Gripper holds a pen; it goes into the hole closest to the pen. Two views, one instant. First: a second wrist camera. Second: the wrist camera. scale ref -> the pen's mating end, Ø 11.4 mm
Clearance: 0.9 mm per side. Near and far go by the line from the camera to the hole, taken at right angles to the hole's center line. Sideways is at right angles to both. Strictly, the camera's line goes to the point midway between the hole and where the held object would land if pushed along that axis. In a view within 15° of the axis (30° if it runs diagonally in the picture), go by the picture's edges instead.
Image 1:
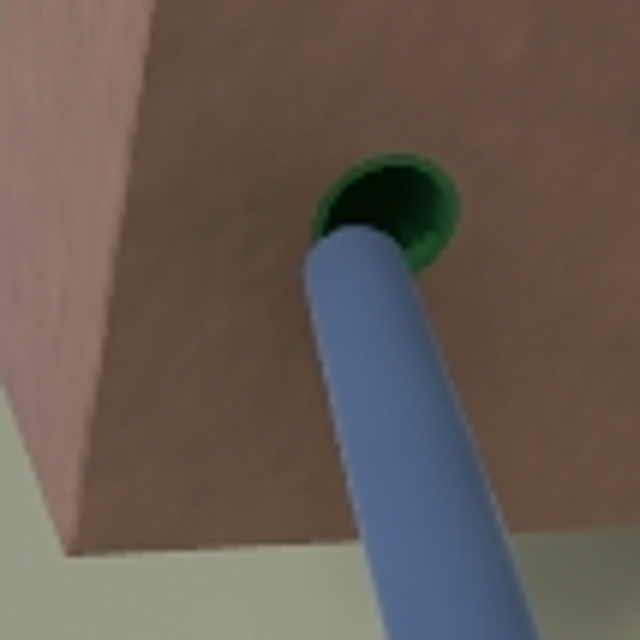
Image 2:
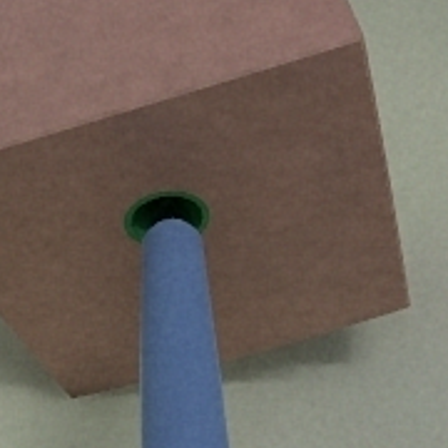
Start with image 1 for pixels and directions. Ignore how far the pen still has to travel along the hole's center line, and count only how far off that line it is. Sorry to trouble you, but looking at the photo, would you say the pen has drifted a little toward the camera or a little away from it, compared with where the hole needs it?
toward
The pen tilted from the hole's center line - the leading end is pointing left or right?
right
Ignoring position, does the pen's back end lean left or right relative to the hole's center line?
left
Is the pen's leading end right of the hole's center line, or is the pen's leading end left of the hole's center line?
left
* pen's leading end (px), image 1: [351, 259]
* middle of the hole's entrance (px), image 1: [386, 221]
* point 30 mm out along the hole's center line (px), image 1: [500, 391]
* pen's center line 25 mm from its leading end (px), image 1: [397, 416]
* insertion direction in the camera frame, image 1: [-0.21, -0.39, 0.90]
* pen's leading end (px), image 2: [171, 235]
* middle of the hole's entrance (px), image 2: [166, 220]
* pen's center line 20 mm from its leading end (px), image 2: [176, 323]
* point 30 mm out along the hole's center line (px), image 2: [189, 360]
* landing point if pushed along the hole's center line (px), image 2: [164, 190]
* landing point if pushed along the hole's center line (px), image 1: [317, 205]
